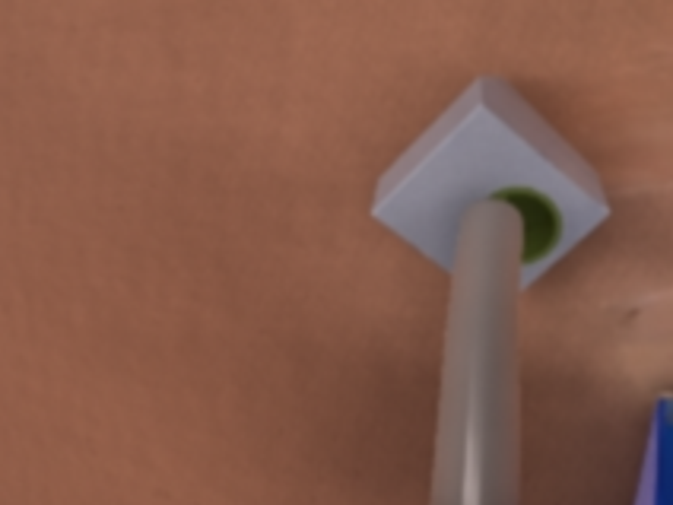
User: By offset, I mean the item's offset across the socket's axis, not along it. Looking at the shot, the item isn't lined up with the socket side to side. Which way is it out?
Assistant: Left

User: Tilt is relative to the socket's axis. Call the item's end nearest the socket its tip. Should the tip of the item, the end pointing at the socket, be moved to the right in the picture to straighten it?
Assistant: No

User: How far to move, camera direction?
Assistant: 8.6 mm away from the camera.

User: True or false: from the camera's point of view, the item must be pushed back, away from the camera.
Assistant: True

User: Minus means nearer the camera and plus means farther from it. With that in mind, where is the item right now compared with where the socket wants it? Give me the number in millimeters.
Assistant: -8.6 mm

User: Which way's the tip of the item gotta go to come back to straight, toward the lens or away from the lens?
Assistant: Away

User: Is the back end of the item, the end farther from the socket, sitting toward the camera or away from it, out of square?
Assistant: Away from it

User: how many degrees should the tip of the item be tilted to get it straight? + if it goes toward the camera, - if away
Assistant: -14°
